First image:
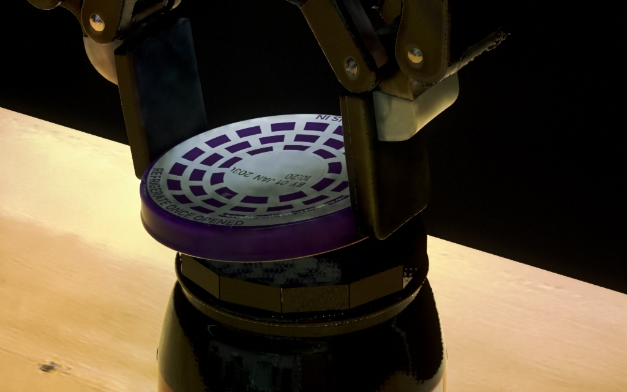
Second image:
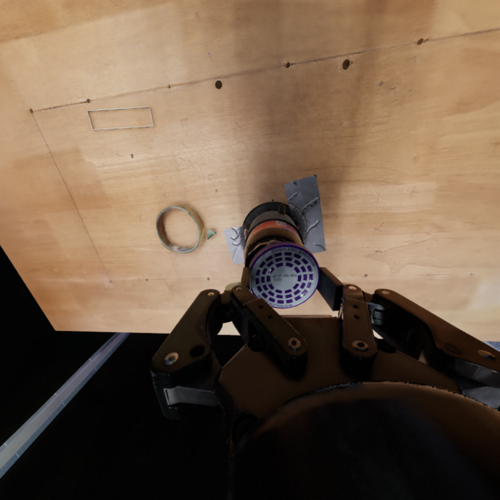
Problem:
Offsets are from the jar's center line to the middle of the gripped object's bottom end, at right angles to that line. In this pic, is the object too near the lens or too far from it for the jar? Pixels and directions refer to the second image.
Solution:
Too far

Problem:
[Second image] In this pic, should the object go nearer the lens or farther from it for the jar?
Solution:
Nearer

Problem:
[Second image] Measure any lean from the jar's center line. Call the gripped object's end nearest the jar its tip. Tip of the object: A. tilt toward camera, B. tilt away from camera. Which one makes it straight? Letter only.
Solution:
A

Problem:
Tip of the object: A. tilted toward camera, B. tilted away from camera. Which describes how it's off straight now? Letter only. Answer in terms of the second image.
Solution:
B

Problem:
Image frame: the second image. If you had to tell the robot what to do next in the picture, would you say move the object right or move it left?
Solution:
I'd say move it left.

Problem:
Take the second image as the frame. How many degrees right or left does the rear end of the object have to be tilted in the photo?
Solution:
6° left.

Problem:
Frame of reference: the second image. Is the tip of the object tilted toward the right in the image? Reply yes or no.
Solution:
no

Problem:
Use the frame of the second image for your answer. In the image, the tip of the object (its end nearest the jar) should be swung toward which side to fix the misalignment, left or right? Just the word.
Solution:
right
